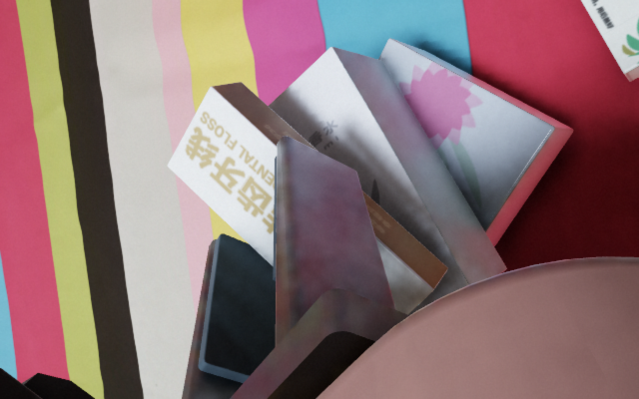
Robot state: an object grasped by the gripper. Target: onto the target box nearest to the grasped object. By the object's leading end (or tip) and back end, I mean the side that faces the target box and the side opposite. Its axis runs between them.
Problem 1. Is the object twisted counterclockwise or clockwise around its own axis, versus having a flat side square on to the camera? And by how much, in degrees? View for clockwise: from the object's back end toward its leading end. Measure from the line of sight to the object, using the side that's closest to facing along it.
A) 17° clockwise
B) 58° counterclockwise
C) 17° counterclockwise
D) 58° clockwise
C
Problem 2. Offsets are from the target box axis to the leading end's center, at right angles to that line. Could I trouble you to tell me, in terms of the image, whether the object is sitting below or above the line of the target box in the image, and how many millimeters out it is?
Below, 1.5 mm
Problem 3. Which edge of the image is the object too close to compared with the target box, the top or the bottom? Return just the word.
bottom
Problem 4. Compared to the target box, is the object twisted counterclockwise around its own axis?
Yes
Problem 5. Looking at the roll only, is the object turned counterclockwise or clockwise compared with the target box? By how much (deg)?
Counterclockwise, 14°
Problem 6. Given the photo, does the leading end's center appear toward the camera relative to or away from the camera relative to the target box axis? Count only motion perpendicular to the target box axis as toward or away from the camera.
Away
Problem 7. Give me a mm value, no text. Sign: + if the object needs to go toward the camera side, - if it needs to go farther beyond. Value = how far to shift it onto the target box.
4.9
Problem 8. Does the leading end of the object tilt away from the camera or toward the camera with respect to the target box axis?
Away
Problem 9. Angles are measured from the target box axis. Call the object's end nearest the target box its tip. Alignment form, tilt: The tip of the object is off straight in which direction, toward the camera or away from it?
The tip is off straight by 6° away from the camera.
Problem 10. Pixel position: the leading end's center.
[312, 207]
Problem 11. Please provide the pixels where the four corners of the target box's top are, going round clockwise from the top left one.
[246, 123], [332, 43], [475, 291], [360, 347]
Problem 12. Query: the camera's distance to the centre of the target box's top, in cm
16.4 cm
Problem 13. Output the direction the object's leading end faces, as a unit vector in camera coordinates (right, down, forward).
[0.44, -0.28, 0.85]
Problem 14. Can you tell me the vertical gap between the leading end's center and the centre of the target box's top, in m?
0.0115 m
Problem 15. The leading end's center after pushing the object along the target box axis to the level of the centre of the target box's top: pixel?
[334, 203]
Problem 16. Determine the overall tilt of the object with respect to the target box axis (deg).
14°
